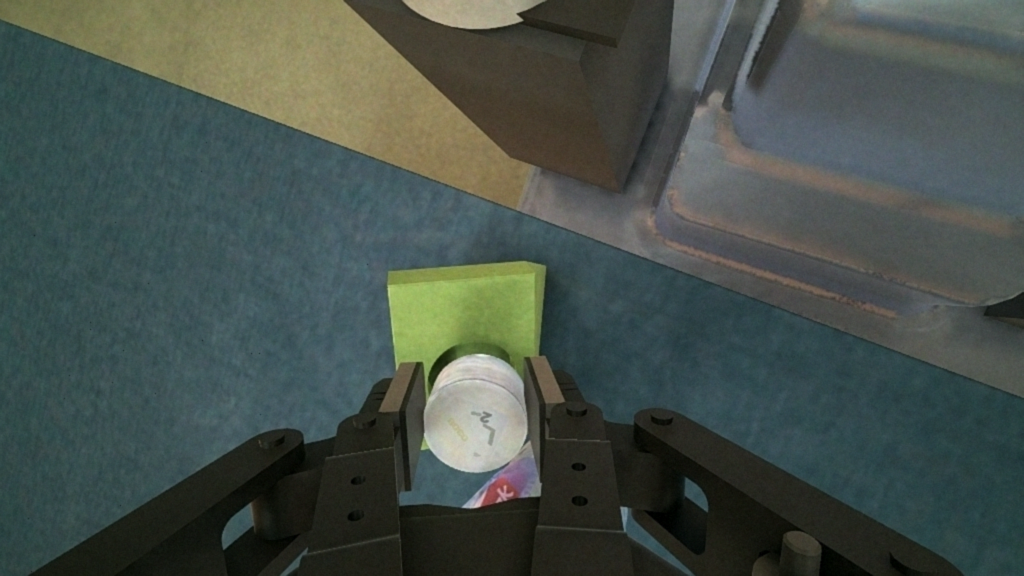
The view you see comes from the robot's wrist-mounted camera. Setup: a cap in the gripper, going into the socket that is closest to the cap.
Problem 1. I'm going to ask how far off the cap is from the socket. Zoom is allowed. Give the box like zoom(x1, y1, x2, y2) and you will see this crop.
zoom(370, 290, 560, 480)
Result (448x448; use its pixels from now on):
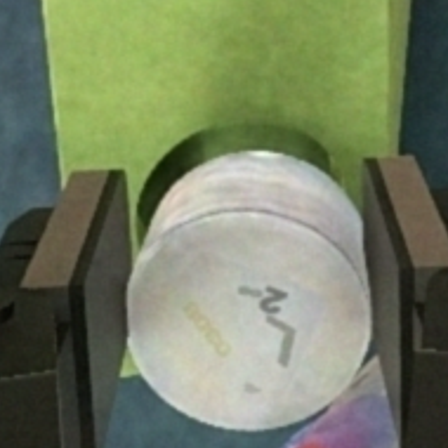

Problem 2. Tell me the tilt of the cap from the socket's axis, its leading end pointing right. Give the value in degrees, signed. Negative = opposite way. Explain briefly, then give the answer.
Leading end at (258, 250)
20 mm back along its center line: (247, 319)
If it were straight, that would be at (281, 331)
The difference has a component of 29.2 px left
At about 7.56 px/mm, that's 29.2 / 7.56 = 3.9 mm
Its tail end leans asin(3.9 / 20) = 11° that way, so its leading end points right
=> 11

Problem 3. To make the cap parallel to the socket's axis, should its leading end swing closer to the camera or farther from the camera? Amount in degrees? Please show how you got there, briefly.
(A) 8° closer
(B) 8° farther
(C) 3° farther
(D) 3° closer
Leading end at (258, 250)
20 mm back along its center line: (247, 319)
If it were straight, that would be at (281, 331)
The difference has a component of 18.1 px closer to the camera
At about 6.2 px/mm, that's 18.1 / 6.2 = 2.9 mm
Its tail end leans asin(2.9 / 20) = 8° that way, so its leading end points farther from the camera
=> A

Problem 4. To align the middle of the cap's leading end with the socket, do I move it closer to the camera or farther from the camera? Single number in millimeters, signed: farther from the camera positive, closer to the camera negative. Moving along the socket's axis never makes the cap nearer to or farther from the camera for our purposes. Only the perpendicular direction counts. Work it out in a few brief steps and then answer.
Leading end at (258, 250), socket at (243, 215)
Gap along the axis ≈ 13.5 mm
Pushed straight in, it lands at (245, 205)
Its miss has a component of 8.8 px closer to the camera
Scale that way ≈ 5.36 px/mm
Offset = 8.8 / 5.36 = 1.6 mm
=> 1.6

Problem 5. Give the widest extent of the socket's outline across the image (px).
214 px

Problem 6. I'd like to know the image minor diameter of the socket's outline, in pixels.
183 px

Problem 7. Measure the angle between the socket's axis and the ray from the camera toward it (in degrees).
31°

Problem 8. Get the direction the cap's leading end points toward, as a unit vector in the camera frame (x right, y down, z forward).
[0.00, -0.24, 0.97]

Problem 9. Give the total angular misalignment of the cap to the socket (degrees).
14°
